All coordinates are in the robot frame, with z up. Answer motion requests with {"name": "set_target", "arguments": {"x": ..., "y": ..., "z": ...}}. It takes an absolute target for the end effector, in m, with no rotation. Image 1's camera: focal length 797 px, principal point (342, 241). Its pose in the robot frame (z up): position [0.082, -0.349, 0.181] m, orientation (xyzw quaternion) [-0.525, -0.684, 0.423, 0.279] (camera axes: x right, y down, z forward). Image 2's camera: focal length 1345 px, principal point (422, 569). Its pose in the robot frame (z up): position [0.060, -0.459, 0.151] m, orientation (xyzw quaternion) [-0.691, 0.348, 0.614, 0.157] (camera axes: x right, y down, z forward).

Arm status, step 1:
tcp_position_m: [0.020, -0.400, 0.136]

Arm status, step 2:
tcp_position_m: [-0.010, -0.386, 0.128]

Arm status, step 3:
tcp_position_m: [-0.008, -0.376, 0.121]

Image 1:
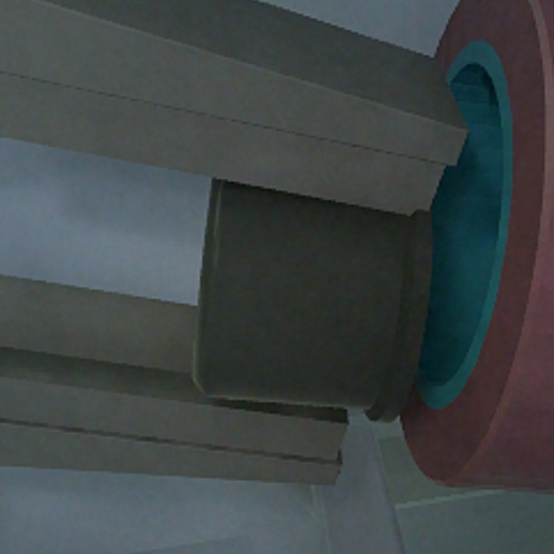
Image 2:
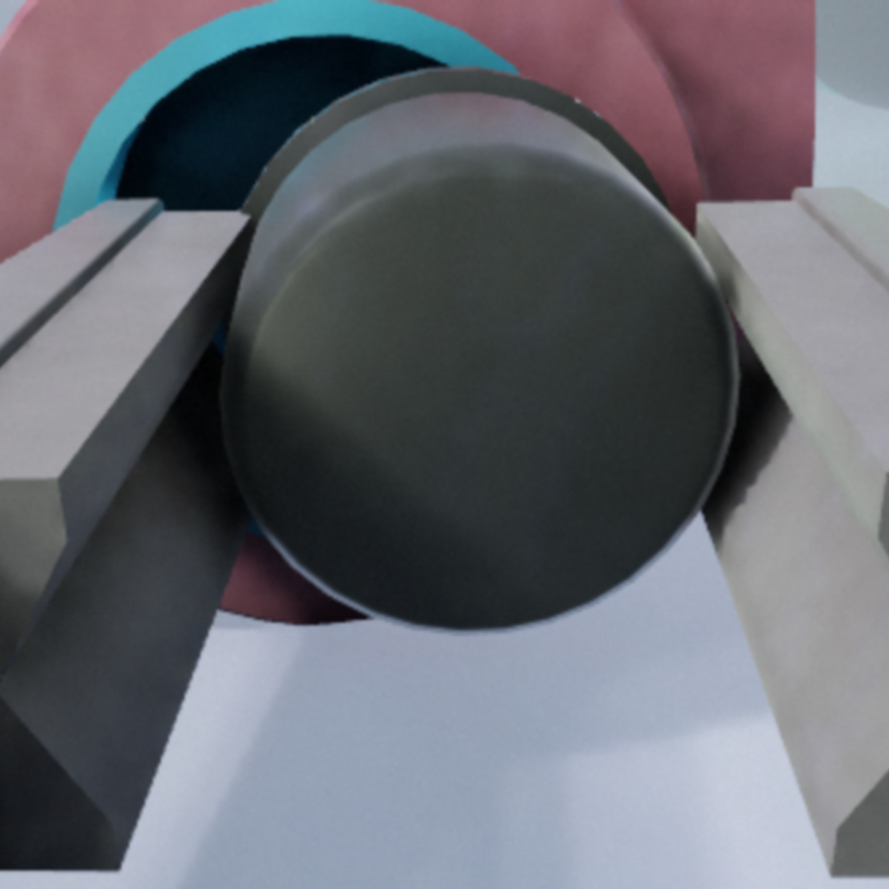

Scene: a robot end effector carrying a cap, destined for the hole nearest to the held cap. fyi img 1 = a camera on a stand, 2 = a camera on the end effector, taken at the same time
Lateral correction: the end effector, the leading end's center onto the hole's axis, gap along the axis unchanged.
{"name": "set_target", "arguments": {"x": -0.008, "y": -0.374, "z": 0.131}}
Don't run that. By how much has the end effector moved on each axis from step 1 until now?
[-0.028, 0.024, -0.015]
